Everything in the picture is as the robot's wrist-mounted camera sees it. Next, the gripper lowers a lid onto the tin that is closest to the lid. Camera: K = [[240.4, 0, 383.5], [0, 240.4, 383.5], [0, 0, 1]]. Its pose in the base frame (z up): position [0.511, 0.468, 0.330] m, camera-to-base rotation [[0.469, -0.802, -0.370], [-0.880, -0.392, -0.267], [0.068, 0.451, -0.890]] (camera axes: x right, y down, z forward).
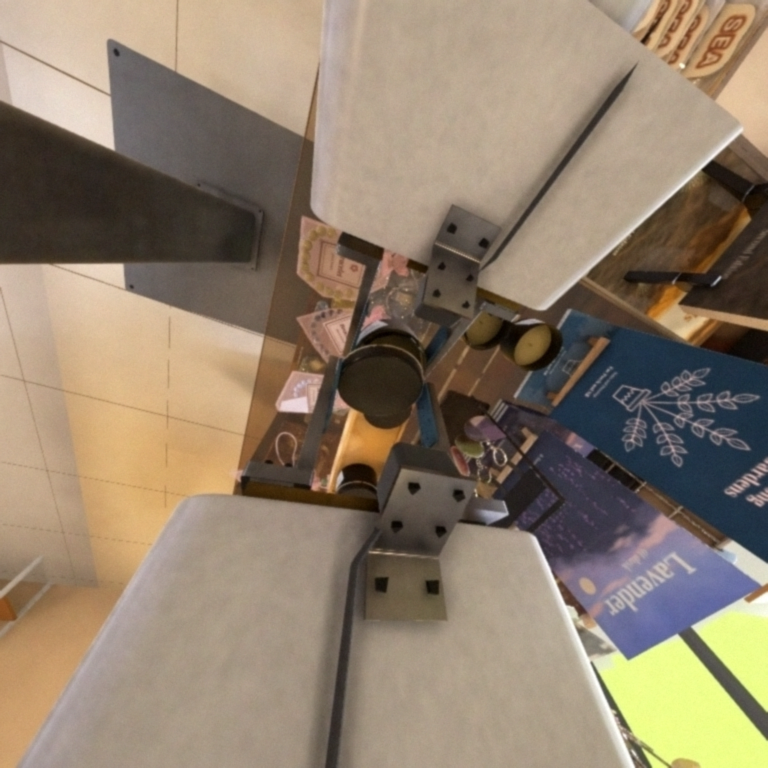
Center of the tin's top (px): (390, 367)
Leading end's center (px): (380, 379)
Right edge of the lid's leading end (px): (423, 375)
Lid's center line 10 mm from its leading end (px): (380, 388)
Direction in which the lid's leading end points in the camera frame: [-0.01, -0.69, 0.72]
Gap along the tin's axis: 16 mm
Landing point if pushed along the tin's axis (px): (379, 371)
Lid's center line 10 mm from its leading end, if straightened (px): (380, 385)

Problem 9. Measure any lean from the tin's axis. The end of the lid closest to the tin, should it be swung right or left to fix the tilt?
It should be swung left.

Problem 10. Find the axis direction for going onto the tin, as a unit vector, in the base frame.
[0.00, 0.00, -1.00]

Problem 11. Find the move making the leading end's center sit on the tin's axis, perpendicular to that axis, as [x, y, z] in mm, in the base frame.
[7.6, -7.1, 0.0]

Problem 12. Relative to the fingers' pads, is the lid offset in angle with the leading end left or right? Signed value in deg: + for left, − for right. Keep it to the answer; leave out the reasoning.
0

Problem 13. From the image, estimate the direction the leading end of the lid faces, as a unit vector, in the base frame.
[0.29, 0.09, -0.95]

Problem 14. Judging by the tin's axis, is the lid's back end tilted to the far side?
Yes

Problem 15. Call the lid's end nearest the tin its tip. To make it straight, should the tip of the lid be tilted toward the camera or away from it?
The tip should be tilted 16° away from the camera.

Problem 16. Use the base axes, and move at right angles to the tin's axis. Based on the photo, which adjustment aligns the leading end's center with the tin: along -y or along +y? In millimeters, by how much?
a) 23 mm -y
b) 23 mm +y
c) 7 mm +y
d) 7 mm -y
d

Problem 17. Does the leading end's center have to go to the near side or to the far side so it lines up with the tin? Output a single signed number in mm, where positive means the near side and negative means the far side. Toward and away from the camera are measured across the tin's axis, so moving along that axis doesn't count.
2
